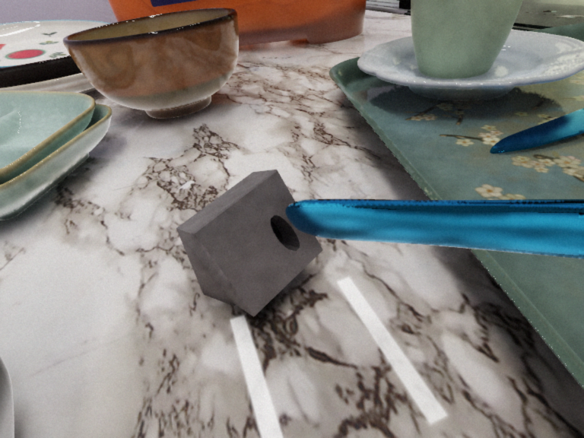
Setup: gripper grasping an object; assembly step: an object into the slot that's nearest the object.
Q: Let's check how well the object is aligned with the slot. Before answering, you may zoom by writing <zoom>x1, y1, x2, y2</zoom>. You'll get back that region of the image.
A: <zoom>180, 100, 400, 320</zoom>
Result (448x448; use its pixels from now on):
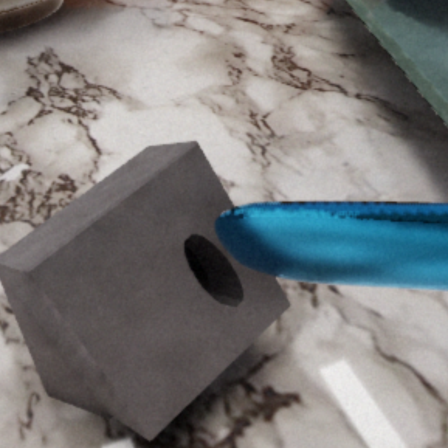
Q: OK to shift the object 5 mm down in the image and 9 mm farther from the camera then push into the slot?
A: Yes. It's already straight, so go ahead.
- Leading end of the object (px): (224, 240)
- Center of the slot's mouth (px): (214, 271)
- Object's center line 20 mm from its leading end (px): (325, 251)
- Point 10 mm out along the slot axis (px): (250, 279)
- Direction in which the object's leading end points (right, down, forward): [-0.55, -0.06, 0.83]
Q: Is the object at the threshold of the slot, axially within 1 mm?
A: No
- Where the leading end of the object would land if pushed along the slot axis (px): (170, 234)
